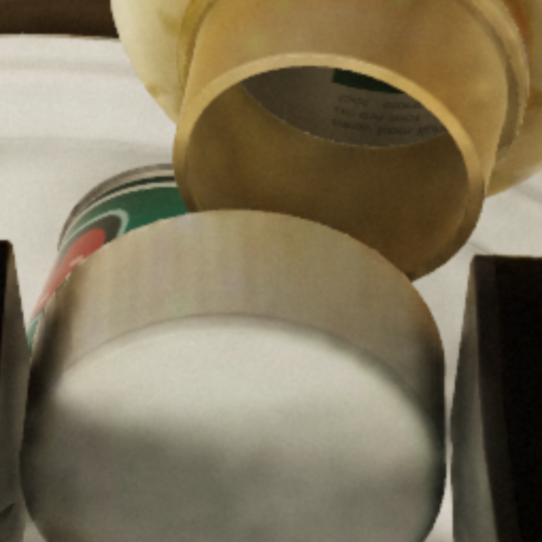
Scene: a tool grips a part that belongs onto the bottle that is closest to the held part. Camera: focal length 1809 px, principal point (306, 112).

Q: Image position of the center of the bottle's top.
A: (326, 181)
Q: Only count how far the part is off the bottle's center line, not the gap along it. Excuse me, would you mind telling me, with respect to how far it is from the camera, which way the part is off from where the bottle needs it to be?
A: Too far from the camera
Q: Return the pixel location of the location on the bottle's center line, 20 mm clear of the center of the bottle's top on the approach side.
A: (275, 390)
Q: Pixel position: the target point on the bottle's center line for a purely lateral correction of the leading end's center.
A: (296, 301)
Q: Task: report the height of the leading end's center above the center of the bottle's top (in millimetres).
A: 12
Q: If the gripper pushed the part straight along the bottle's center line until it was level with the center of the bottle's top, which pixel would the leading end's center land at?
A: (271, 248)
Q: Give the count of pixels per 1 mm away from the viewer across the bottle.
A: 10.6
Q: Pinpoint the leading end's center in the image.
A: (238, 369)
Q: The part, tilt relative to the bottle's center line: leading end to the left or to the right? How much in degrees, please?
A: 8 degrees left
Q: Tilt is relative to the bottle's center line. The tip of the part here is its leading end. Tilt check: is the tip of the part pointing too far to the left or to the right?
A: left
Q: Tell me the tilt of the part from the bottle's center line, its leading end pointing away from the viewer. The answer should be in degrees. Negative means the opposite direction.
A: 8
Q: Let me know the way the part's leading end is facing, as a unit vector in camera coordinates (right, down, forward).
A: [0.00, -0.54, 0.84]
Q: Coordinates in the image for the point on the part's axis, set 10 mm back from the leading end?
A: (233, 473)
